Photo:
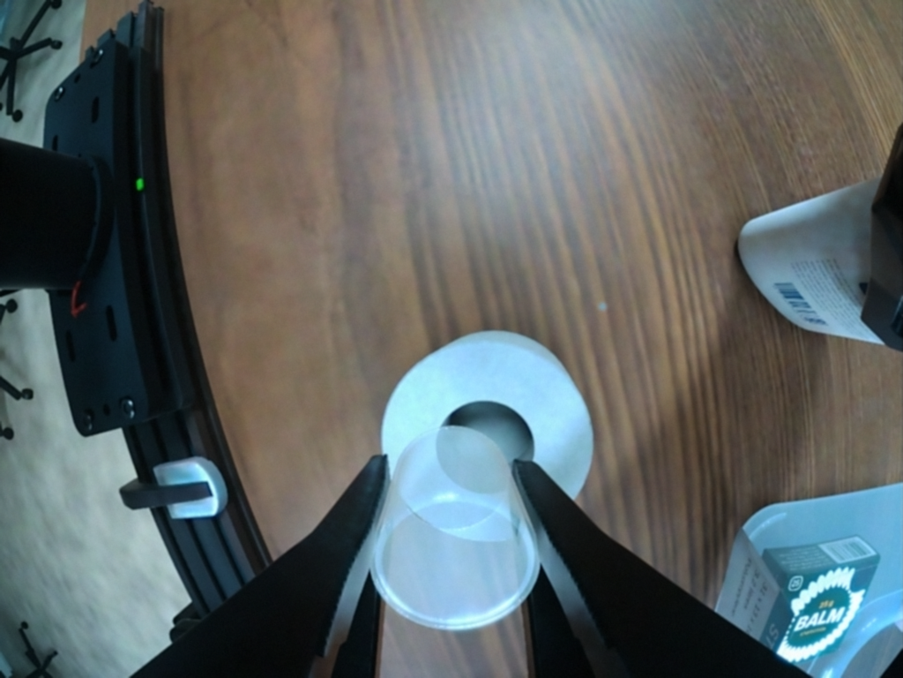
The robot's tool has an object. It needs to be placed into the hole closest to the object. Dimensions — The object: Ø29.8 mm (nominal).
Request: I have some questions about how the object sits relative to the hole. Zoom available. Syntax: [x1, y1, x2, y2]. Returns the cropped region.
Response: [370, 370, 610, 610]
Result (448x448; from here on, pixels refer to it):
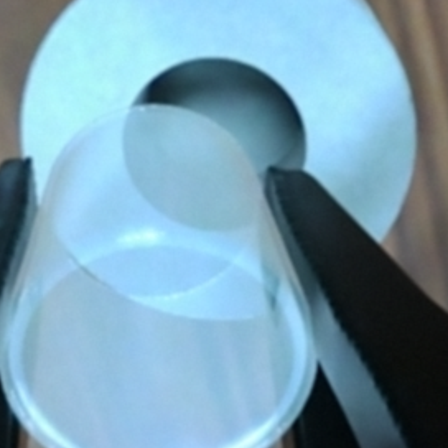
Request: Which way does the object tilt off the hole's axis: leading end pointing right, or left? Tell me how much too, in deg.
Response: 9 degrees left
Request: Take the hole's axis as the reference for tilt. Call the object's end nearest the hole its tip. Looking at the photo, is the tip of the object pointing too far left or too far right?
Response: It's pointing too far left.
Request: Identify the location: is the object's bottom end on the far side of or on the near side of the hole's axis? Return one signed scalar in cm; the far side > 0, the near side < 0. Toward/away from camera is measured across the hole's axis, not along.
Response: 0.2
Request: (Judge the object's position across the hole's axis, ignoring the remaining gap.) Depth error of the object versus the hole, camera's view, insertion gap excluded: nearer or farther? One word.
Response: farther
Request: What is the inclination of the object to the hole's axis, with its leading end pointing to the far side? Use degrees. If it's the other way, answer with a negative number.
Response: 4
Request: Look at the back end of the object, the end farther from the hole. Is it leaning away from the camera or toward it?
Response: Toward it
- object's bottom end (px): (152, 207)
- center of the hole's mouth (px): (213, 147)
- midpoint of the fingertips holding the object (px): (153, 201)
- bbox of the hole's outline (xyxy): [122, 57, 307, 231]
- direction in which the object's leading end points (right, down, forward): [-0.01, -0.07, 1.00]
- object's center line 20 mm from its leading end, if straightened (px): (125, 272)
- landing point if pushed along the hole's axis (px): (177, 148)
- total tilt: 10 degrees
